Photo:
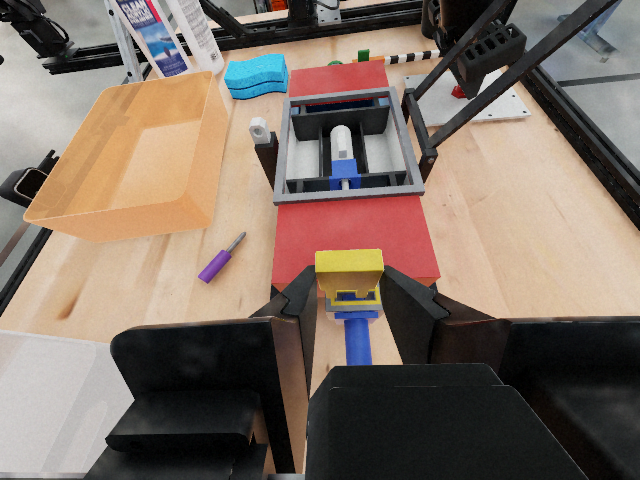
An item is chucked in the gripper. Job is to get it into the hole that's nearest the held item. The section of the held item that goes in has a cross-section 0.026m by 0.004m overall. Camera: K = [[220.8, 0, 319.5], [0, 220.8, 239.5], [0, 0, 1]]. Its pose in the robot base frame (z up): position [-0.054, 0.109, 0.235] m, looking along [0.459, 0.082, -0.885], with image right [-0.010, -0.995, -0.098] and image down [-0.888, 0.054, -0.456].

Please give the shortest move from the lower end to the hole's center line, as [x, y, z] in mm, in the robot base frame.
[1.2, -6.2, 0.0]

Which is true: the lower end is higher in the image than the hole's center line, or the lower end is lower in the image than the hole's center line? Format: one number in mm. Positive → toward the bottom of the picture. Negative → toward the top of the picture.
+1.3

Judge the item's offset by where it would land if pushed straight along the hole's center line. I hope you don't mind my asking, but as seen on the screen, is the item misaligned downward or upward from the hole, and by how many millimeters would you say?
Downward, 1.3 mm

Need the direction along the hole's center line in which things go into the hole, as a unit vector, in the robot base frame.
[0.00, 0.00, -1.00]

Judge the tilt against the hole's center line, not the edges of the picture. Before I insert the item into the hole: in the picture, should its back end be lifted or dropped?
Dropped

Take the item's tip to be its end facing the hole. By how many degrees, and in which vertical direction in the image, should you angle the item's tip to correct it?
2° up

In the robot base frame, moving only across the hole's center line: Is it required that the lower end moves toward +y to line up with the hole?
No

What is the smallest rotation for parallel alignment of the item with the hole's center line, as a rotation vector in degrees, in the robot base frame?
[-1, -2, 0]
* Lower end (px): (346, 296)
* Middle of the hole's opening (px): (354, 296)
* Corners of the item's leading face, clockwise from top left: (328, 295), (364, 294), (364, 298), (328, 298)
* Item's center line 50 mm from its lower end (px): (348, 269)
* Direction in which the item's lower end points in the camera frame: [0.08, 0.49, 0.87]
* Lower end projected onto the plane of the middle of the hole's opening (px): (346, 298)
